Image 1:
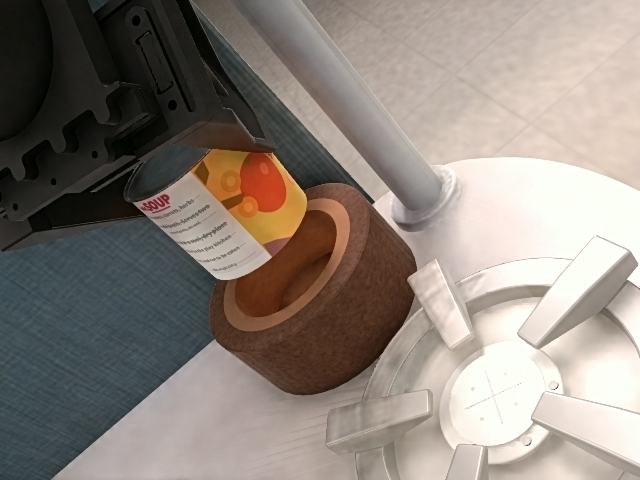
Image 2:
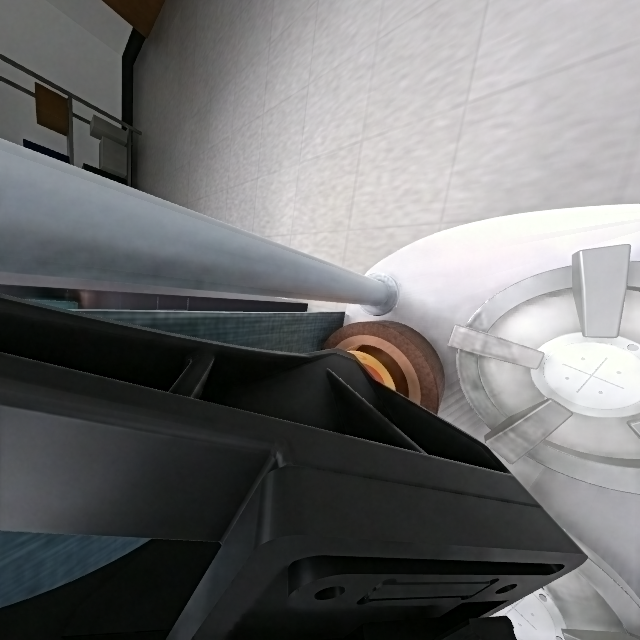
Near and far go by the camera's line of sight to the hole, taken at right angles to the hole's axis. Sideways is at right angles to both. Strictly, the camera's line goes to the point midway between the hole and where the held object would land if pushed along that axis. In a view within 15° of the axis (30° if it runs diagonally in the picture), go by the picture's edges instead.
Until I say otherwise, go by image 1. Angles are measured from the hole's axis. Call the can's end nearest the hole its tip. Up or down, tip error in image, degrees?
Down 4°

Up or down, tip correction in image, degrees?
Up 4°

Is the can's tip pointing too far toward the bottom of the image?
Yes

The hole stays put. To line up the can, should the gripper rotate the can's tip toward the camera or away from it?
Rotate the tip 2° away from the camera.

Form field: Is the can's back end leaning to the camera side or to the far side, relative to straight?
The back end leans 2° to the far side.

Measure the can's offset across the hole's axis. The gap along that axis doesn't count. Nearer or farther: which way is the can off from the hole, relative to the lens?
Nearer

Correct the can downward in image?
Yes
